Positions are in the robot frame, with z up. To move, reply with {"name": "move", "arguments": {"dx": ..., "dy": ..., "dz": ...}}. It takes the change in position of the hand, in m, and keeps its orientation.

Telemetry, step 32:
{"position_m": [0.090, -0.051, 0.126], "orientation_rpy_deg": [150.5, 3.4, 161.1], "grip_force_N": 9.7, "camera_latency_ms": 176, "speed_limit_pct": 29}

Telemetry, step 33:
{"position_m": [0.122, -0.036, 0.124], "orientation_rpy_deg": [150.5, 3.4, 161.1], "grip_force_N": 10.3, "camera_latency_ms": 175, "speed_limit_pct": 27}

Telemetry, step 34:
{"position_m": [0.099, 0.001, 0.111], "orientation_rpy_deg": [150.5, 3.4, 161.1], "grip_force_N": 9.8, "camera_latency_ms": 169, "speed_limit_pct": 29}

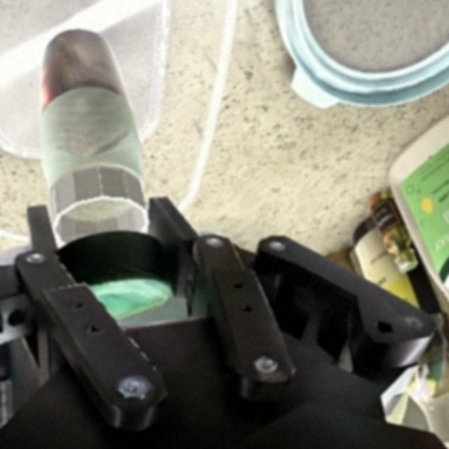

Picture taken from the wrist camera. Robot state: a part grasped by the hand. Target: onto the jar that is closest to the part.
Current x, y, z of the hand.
[0.099, 0.001, 0.111]
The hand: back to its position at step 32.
{"name": "move", "arguments": {"dx": -0.009, "dy": -0.052, "dz": 0.015}}
